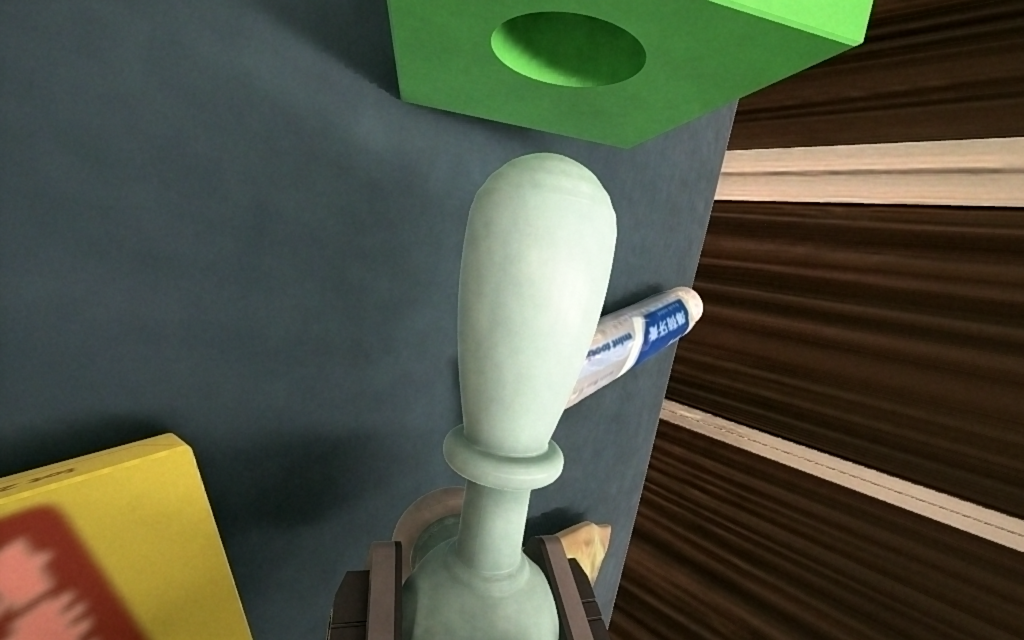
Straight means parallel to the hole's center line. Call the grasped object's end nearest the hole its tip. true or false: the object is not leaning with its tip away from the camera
false

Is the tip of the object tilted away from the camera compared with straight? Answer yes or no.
yes

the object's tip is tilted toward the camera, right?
no

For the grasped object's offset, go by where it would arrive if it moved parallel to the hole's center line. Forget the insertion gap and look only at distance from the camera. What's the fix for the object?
Move it away from the camera.
